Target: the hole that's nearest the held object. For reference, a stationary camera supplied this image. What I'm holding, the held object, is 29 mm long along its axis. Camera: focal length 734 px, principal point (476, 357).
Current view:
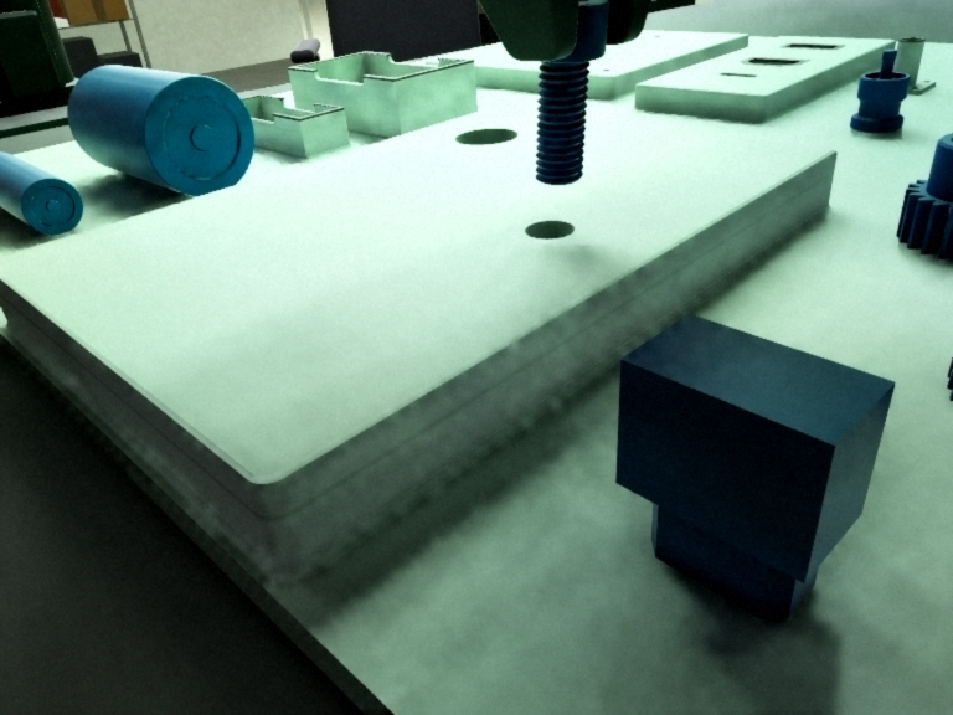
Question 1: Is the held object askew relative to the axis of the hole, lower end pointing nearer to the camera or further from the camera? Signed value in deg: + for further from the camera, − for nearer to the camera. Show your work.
If it were straight, the held object would be seen about 73° from end-on
It's seen about 70° from end-on
Its rear end leans 73 - 70 = 3° nearer to the camera, so its lower end points further from the camera
Answer: +3

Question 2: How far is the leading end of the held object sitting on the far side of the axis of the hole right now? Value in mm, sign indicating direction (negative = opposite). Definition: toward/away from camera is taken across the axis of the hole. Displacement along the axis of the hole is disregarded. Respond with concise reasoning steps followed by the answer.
Lower end at (559, 177), hole at (549, 229)
Gap along the axis ≈ 10.0 mm
Pushed straight in, it lands at (560, 231)
Its miss has a component of 3.0 px nearer to the camera
Scale that way ≈ 1.99 px/mm
Offset = 3.0 / 1.99 = 1.5 mm
Answer: -1.5

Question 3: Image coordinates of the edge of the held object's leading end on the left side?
(535, 177)

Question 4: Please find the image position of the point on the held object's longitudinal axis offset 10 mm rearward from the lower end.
(561, 120)

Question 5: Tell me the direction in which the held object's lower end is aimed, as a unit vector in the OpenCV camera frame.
[0.02, 0.83, 0.56]

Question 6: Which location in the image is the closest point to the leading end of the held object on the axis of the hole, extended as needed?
(548, 175)
